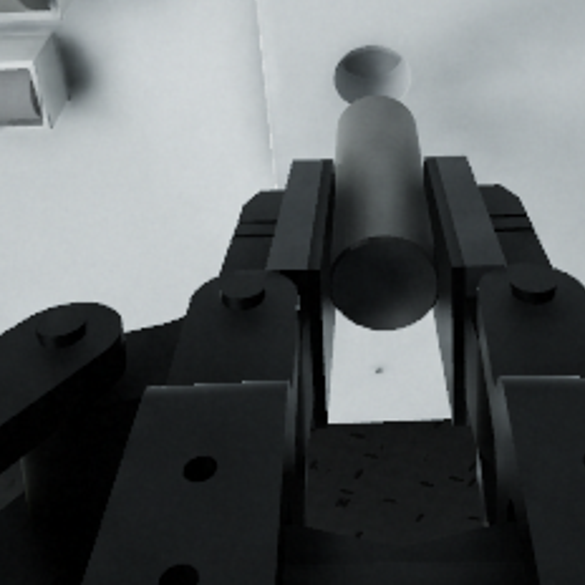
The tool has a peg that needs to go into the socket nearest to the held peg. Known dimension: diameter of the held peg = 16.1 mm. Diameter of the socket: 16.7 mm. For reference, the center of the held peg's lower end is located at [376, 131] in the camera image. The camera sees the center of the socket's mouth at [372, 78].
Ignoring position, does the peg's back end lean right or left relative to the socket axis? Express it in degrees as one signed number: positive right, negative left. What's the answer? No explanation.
-1
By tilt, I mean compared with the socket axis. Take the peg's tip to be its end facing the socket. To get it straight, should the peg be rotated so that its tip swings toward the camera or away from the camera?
Toward the camera
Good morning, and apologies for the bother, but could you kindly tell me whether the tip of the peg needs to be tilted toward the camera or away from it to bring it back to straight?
Toward
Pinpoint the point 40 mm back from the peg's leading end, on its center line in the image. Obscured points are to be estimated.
[382, 248]
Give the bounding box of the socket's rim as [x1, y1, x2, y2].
[334, 46, 409, 109]
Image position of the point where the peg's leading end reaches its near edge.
[373, 94]
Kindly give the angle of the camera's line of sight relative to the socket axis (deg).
33 deg
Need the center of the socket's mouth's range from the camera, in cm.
17.7 cm
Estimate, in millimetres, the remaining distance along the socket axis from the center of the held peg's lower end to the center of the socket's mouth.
19 mm
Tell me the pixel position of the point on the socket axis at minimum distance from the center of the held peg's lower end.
[376, 130]
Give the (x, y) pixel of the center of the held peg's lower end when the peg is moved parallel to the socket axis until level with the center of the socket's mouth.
[372, 79]
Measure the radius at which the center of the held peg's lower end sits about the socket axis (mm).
0 mm
